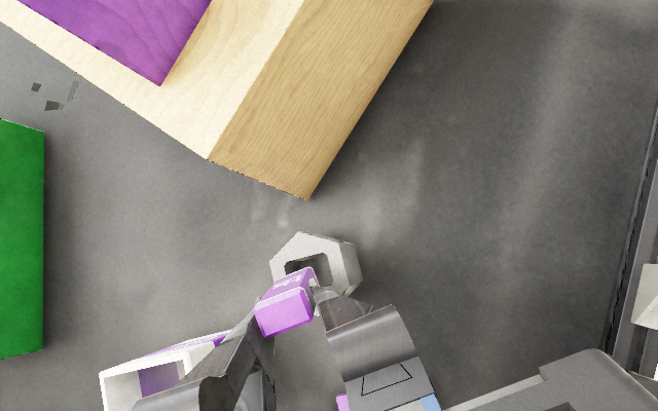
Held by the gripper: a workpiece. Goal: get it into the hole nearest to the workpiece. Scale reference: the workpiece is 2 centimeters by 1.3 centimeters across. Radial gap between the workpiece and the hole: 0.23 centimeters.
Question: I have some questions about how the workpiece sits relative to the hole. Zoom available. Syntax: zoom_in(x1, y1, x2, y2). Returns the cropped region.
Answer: zoom_in(210, 200, 390, 380)
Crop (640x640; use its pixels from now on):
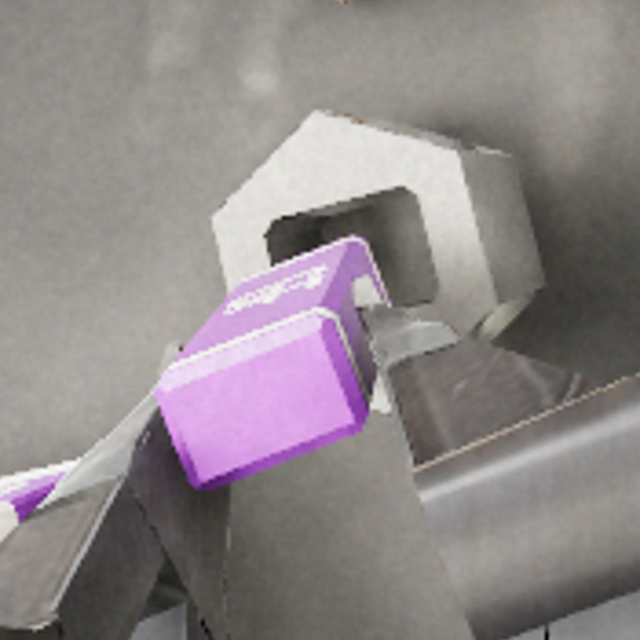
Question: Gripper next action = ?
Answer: Swing the workpiece's tail end 8° up in the image and 11° away from the camera, pivoting on its leading end. Turn it 7° clockwise, as seen from its tail end. Move the workpiece 4.1 mm up in the image and 4.8 mm toward the camera. Then push it straight in.
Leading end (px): (315, 296)
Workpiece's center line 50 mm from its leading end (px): (275, 375)
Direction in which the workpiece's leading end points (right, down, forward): [0.02, 0.01, 1.00]
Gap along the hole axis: 4.6 mm
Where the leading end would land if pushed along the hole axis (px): (325, 294)
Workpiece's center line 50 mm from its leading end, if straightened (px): (181, 327)
